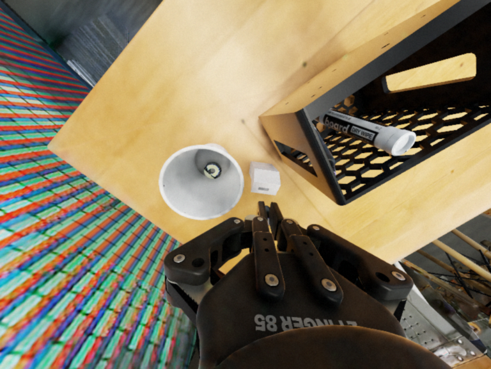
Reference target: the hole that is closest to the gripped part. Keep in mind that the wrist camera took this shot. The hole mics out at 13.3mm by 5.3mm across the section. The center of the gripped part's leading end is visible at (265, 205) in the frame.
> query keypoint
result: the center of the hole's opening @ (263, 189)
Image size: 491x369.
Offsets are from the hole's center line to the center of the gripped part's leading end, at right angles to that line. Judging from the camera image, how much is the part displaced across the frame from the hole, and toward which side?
2.1 mm toward the right
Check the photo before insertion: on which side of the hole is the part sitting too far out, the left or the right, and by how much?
The right, 2.1 mm
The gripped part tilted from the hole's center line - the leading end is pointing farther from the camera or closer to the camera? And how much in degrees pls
Unclear from this view: probably between 28° closer and 7° farther. I'd look again from closer, or from another side.
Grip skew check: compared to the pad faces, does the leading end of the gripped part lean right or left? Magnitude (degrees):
Can't tell exactly from this view: probably between 52° left and 35° right. I'd look again from closer, or from another side.
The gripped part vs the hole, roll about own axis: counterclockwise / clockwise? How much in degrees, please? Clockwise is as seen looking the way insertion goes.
Hard to tell from this view: probably between 7° clockwise and 36° counterclockwise. I'd look again from closer, or from another side.
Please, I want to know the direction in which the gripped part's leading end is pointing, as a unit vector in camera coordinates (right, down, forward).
[0.11, -0.81, 0.58]
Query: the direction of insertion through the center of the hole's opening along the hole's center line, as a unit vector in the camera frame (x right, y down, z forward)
[0.05, -0.76, 0.65]
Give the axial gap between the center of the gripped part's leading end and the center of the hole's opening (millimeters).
26.1 mm
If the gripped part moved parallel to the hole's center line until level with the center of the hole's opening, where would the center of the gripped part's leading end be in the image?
(265, 188)
